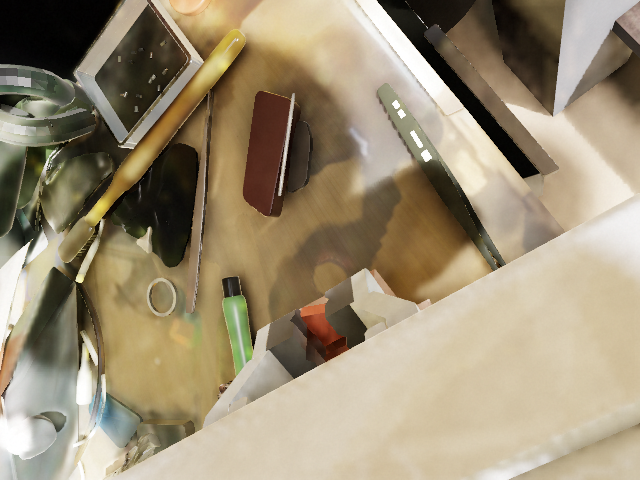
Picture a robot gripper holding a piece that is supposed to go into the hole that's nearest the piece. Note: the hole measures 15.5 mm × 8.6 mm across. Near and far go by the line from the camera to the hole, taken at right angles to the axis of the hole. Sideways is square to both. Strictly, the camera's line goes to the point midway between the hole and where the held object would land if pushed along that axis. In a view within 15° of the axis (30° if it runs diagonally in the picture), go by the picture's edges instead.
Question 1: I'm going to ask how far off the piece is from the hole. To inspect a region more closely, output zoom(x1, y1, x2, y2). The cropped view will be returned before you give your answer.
zoom(300, 280, 400, 380)
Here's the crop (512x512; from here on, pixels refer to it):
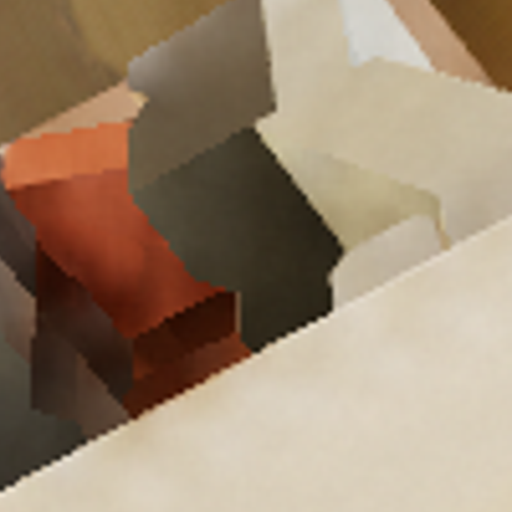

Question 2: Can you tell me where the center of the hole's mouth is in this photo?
(205, 303)

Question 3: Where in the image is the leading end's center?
(203, 280)

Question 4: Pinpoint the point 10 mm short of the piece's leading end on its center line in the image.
(107, 175)

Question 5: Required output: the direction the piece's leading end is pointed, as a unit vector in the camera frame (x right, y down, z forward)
[0.60, 0.72, 0.35]

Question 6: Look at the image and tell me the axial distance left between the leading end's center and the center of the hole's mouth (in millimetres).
3.2

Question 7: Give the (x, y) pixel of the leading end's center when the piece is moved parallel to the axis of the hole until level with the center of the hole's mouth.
(232, 314)

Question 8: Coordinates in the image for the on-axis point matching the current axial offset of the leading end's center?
(177, 270)

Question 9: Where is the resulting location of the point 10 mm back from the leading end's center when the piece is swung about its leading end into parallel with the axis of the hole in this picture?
(109, 171)

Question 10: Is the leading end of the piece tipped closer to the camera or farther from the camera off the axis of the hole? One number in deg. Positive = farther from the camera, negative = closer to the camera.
2

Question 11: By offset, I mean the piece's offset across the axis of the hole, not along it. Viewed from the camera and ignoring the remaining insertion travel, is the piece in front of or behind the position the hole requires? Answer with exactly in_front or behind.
in_front

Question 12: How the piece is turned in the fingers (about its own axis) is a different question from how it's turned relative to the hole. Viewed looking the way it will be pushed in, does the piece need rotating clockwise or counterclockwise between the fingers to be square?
counterclockwise

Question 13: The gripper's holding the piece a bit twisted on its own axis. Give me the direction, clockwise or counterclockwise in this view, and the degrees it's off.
Clockwise, 6°

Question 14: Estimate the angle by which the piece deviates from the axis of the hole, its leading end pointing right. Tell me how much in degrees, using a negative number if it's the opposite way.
1

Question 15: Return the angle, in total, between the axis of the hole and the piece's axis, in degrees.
2
